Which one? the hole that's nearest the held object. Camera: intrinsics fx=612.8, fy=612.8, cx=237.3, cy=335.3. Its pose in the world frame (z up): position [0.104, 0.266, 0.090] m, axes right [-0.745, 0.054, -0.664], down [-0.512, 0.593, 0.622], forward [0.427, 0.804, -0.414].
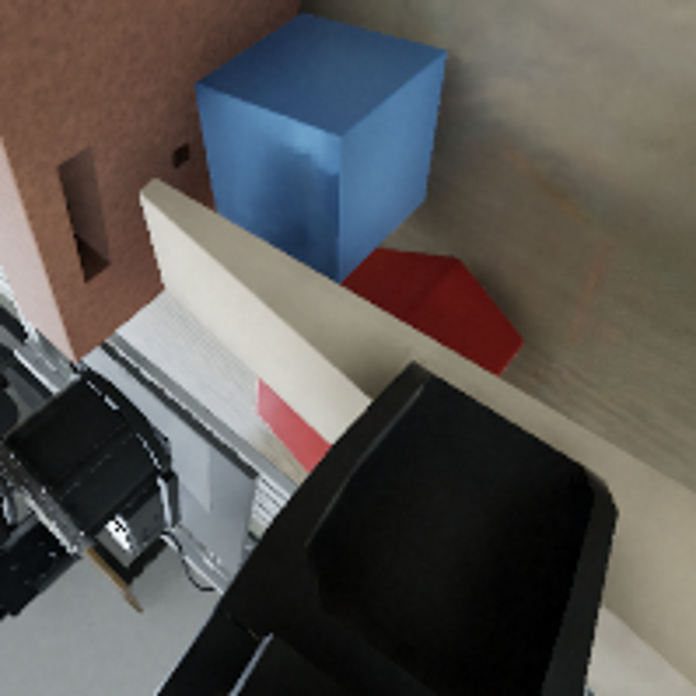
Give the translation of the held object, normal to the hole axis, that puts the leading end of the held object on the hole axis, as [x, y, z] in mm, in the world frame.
[0.2, 0.9, 5.5]
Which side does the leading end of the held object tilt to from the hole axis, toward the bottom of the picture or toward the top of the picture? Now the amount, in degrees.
down, 1 degree
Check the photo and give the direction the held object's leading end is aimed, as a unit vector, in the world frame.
[0.98, -0.18, 0.02]
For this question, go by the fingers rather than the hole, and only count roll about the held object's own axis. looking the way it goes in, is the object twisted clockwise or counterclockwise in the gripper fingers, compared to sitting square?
counterclockwise
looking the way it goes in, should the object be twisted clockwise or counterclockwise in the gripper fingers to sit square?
clockwise
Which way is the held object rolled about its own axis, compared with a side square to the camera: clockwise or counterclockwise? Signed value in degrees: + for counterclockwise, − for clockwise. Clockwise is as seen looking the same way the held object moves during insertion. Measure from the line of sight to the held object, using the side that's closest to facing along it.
-20
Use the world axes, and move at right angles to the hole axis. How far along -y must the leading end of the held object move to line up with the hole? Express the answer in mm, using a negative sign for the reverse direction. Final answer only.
-1
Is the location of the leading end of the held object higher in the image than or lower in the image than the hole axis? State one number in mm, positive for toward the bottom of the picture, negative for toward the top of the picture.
-5
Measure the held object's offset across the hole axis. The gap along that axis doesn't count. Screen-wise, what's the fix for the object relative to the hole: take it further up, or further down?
Take it further down on the screen.
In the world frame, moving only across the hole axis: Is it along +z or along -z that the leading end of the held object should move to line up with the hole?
+z
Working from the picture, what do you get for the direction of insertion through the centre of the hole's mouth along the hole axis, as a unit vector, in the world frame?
[0.98, -0.17, 0.00]
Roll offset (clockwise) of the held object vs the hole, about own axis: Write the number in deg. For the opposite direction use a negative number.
-8
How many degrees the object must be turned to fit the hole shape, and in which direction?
8° clockwise
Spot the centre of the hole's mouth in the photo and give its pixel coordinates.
(88, 222)
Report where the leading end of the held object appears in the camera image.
(159, 238)
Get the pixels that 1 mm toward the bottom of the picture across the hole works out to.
6.0
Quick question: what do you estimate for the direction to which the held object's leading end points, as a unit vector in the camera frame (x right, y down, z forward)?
[-0.76, -0.60, 0.27]
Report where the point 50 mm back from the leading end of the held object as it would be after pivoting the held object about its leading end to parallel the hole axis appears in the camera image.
(412, 439)
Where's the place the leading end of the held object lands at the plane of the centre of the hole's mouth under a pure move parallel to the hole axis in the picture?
(112, 200)
